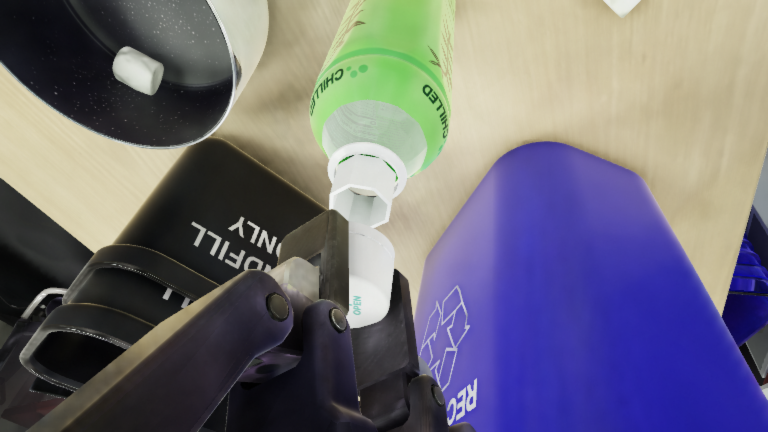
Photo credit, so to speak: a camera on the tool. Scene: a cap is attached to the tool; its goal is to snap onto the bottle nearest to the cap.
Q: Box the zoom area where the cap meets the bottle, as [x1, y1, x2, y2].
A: [280, 130, 450, 300]
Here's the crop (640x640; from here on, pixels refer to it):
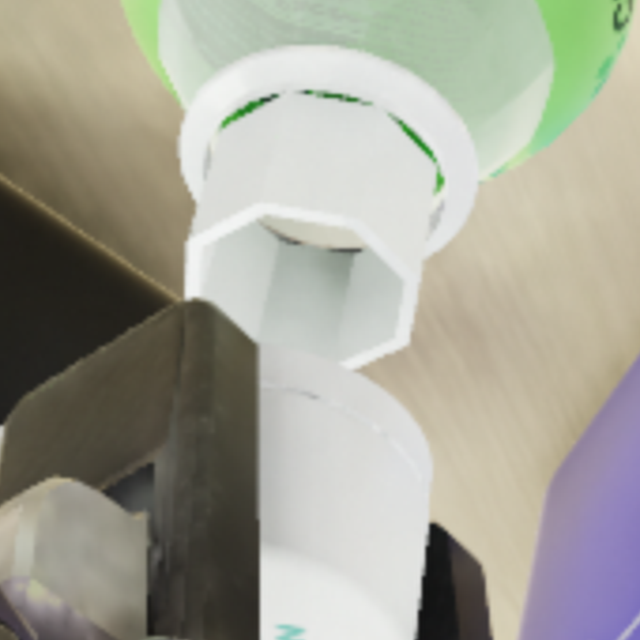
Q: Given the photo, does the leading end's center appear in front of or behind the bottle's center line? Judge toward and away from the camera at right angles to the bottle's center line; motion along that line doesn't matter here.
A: In front
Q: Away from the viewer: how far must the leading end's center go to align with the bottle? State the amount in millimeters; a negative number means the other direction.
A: +5.2
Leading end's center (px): [263, 455]
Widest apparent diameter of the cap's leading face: 340 px
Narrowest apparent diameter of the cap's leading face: 211 px
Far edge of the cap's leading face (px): [242, 551]
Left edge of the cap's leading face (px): [95, 421]
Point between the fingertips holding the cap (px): [254, 479]
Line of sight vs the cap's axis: 52 degrees
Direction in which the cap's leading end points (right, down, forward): [0.10, -0.72, 0.69]
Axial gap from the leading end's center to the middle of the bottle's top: 24.9 mm
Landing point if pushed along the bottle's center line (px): [307, 257]
